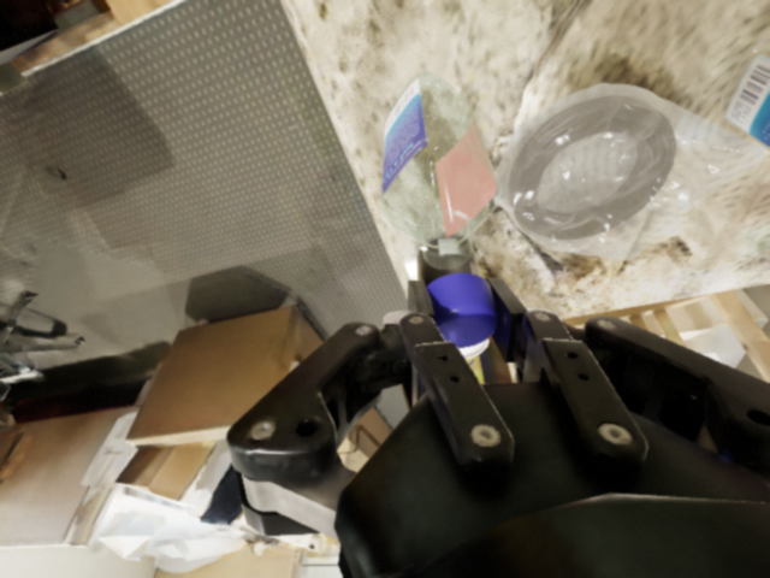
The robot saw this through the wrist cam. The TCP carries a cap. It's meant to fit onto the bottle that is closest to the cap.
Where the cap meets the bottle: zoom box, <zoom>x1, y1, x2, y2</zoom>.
<zoom>370, 210, 530, 370</zoom>
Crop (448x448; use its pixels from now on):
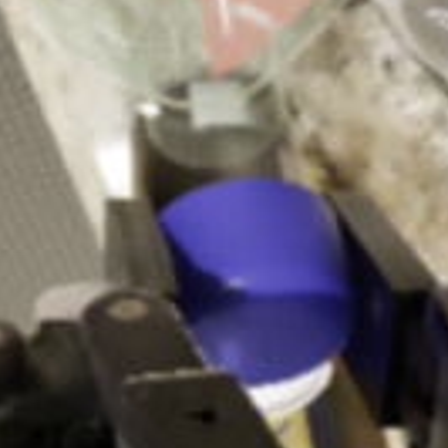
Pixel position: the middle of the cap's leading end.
(238, 241)
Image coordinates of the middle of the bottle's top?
(216, 119)
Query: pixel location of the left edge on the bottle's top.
(147, 130)
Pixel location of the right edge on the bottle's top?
(287, 107)
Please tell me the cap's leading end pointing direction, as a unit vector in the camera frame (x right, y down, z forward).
[-0.02, -0.76, 0.64]
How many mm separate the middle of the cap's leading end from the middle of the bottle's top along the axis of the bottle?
32.3 mm
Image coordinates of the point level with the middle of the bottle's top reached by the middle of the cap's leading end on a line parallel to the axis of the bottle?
(218, 110)
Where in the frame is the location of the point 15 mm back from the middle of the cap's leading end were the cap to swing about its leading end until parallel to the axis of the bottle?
(249, 315)
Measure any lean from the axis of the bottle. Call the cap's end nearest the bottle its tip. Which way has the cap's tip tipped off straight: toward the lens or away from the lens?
Toward the lens, by 3°.
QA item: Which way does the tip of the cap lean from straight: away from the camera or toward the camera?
The tip leans 3° toward the camera.
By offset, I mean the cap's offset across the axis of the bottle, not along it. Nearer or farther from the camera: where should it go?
farther
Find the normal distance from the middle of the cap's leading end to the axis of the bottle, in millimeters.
2.2
